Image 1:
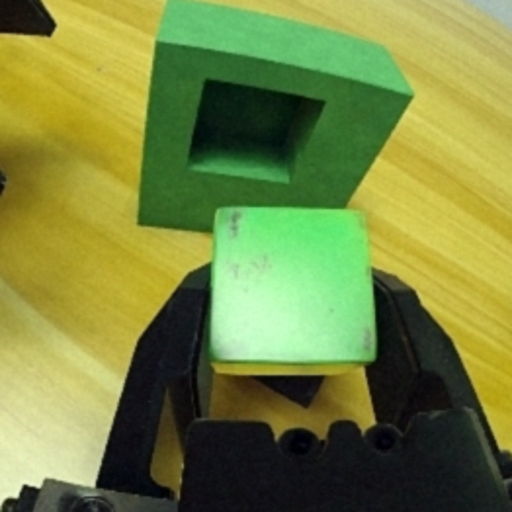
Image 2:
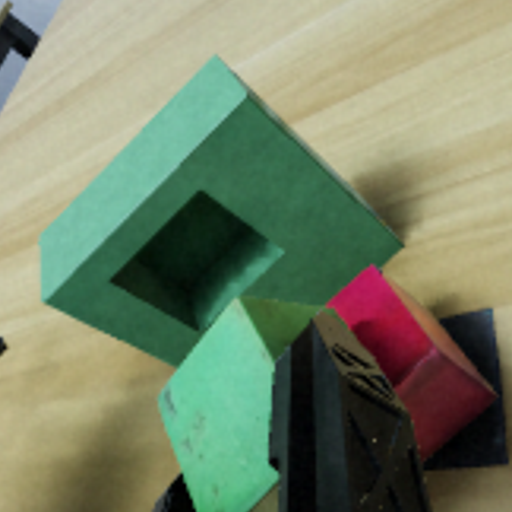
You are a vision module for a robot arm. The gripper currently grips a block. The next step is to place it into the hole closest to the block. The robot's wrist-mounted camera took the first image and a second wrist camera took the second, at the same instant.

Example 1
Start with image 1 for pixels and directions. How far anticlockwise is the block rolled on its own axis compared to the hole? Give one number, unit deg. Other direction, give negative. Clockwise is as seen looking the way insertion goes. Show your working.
Across its leading end, its midline runs from (218, 234) to (349, 238)
Matched to the hole, that would run from (219, 228) to (344, 243)
So it's rolled about 14° anticlockwise
So: 14

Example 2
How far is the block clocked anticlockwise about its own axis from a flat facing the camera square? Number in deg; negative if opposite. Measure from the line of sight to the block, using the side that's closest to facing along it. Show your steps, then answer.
Across its leading end, its midline runs from (218, 234) to (349, 238)
Square to the camera, that would run from (219, 237) to (350, 235)
So it's rolled about 6° clockwise
So: -6

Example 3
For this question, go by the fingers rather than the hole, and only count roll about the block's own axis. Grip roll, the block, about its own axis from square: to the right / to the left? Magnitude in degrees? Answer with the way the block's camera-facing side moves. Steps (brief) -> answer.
Across its leading end, its midline runs from (218, 234) to (349, 238)
Square in the fingers, that would run from (218, 235) to (349, 237)
So it's rolled about 1° to the right
So: right, 1°

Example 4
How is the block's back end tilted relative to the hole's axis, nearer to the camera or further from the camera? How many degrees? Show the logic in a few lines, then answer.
If it were straight, the block would be seen about 55° from end-on
It's seen about 67° from end-on
Its back end leans 67 - 55 = 12° further from the camera, so its leading end points nearer to the camera
So: further, 12°

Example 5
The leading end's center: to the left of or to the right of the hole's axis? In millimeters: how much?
right, 6.9 mm

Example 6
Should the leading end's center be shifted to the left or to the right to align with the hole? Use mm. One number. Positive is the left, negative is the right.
6.9

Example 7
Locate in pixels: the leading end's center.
(285, 236)

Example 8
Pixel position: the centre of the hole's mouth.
(252, 136)

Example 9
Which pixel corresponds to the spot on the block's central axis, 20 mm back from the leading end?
(285, 302)

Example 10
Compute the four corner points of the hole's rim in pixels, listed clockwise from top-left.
(204, 78), (327, 101), (289, 183), (185, 169)

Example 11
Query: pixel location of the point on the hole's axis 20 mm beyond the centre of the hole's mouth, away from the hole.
(256, 174)

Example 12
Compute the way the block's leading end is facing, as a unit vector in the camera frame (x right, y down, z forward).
[0.02, -0.90, 0.43]

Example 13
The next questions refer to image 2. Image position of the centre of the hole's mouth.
(200, 265)

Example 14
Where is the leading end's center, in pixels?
(248, 350)

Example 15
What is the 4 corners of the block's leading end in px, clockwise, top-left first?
(236, 293), (334, 306), (257, 395), (152, 398)

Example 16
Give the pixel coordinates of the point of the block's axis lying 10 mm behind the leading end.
(264, 380)

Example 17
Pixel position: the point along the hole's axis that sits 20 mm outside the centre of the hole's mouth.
(214, 303)

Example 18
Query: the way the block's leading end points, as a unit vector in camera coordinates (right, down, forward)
[-0.46, -0.62, 0.64]

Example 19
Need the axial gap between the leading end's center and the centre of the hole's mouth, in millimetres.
48.0 mm

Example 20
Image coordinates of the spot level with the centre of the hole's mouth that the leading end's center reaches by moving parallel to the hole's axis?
(206, 249)

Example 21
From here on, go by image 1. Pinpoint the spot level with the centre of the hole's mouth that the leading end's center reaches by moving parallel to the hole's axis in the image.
(270, 132)

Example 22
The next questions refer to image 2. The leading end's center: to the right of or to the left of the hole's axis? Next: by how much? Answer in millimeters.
right, 4.0 mm
